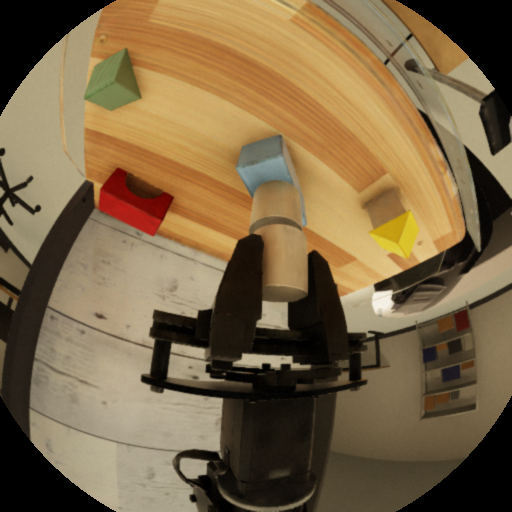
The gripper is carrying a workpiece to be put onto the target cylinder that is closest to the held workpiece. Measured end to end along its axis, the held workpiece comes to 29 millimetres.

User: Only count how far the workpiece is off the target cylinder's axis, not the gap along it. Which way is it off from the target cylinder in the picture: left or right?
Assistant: Right
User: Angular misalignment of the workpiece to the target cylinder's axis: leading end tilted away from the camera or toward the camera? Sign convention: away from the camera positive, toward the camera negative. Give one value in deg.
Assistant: -6
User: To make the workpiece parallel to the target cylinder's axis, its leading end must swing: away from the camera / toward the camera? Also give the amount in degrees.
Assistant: Away, 6°
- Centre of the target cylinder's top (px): (275, 234)
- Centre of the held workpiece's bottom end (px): (279, 239)
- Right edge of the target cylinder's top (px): (303, 235)
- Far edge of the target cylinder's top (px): (275, 250)
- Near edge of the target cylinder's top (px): (276, 215)
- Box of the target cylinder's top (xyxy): [248, 216, 302, 250]
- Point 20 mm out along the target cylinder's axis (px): (274, 268)
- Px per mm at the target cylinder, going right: 1.9
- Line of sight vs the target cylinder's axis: 52°
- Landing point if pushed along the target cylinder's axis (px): (279, 234)
